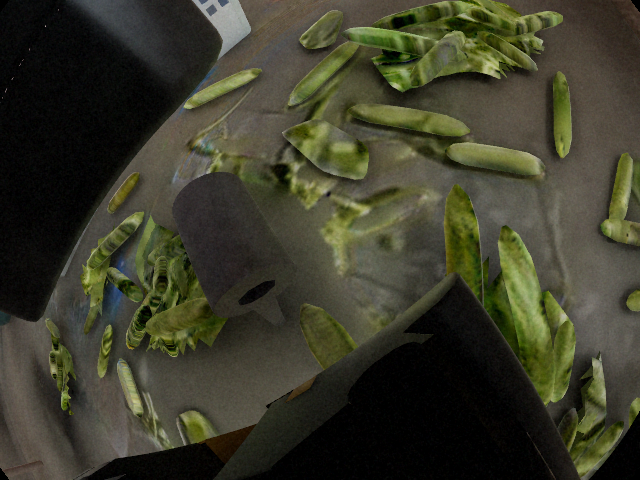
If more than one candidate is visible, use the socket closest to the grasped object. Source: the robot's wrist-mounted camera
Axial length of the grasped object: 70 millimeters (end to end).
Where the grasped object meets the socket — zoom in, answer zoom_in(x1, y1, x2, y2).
zoom_in(190, 240, 340, 390)
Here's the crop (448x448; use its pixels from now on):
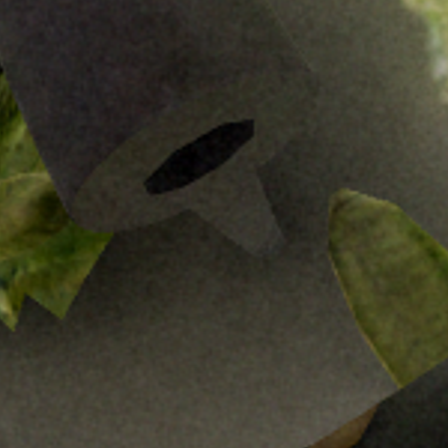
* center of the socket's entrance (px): [200, 158]
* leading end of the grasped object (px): [336, 193]
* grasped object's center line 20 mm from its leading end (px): [439, 340]
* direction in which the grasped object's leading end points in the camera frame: [-0.57, -0.75, 0.34]
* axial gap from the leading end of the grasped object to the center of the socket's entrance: 9.6 mm
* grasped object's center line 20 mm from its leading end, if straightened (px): [436, 342]
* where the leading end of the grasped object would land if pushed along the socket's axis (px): [291, 124]

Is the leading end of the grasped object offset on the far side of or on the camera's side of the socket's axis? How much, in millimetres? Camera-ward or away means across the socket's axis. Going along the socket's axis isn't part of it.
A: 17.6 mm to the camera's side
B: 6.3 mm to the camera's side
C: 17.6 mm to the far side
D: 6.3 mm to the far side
D

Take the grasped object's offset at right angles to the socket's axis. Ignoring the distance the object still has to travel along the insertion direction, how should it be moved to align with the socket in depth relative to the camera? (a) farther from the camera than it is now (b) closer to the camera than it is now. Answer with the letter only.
b

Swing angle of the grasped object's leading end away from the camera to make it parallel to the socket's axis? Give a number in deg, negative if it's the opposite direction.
1

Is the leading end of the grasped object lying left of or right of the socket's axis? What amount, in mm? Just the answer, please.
right, 10.7 mm
